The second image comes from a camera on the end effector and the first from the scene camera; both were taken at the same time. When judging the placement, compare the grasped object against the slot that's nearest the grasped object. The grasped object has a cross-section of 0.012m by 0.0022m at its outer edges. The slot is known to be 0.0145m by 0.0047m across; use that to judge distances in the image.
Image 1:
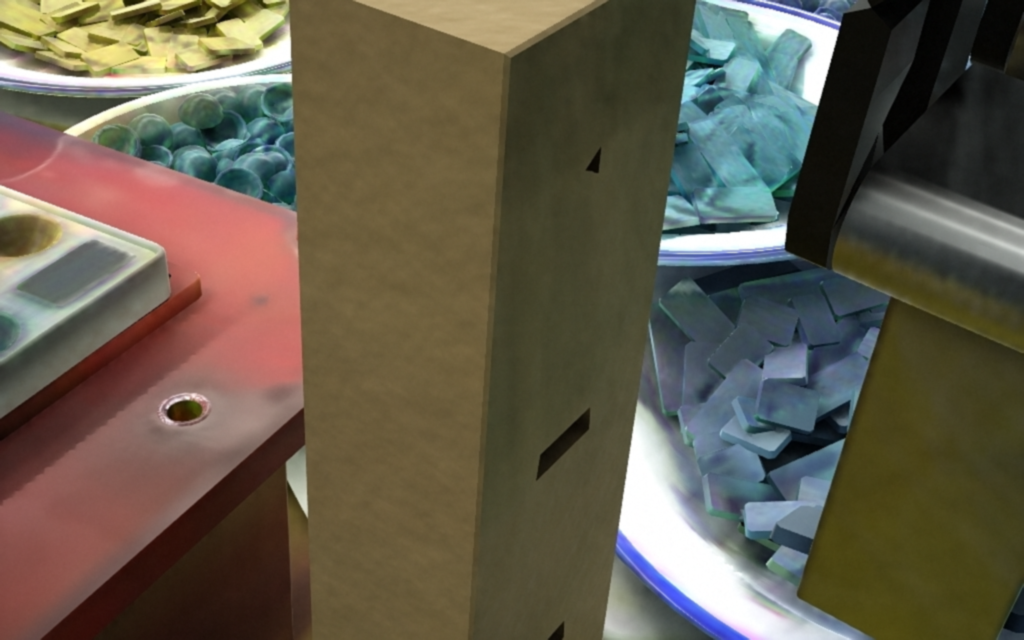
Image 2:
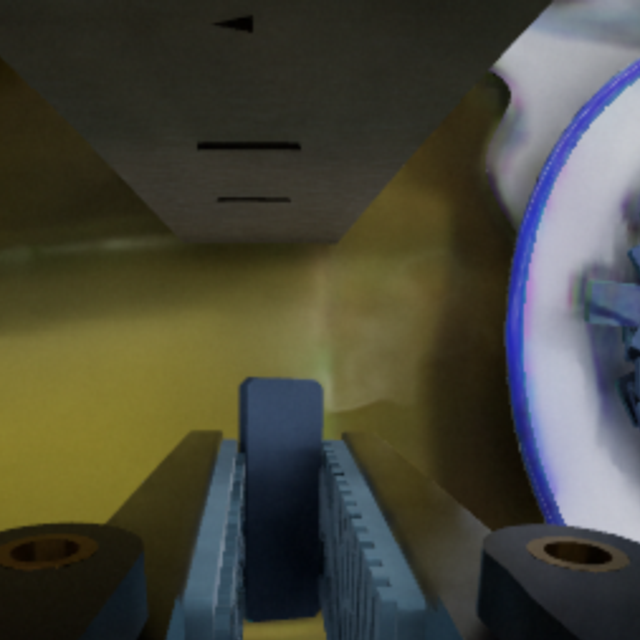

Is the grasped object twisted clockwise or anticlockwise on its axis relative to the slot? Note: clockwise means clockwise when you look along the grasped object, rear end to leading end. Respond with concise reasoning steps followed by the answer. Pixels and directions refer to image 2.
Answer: Across its leading end, its midline runs from [242, 376] to [321, 378]
Matched to the slot, that would run from [239, 377] to [325, 377]
So it's rolled about 21° clockwise
Answer: clockwise

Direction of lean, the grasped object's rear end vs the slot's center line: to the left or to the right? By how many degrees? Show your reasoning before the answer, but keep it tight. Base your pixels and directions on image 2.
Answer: Leading end at [282, 377]
30 mm back along its center line: [281, 590]
If it were straight, that would be at [280, 584]
The difference has a component of 1.3 px to the right
At about 6.93 px/mm, that's 1.3 / 6.93 = 0.2 mm
Its rear end leans asin(0.2 / 30) = 0° that way
Answer: 0°

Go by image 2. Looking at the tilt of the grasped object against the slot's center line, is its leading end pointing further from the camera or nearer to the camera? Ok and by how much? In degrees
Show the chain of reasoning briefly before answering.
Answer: If it were straight, the grasped object would be seen about 93° from end-on
It's seen about 86° from end-on
Its rear end leans 93 - 86 = 7° nearer to the camera, so its leading end points further from the camera
Answer: further, 7°
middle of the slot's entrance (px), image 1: [564, 442]
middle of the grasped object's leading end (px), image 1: [784, 520]
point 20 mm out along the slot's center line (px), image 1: [685, 501]
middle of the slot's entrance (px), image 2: [248, 146]
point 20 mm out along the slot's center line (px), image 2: [246, 286]
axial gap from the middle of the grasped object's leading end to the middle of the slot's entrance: 32.7 mm
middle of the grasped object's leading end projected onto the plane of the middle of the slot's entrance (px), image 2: [286, 146]
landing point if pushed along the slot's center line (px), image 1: [582, 424]
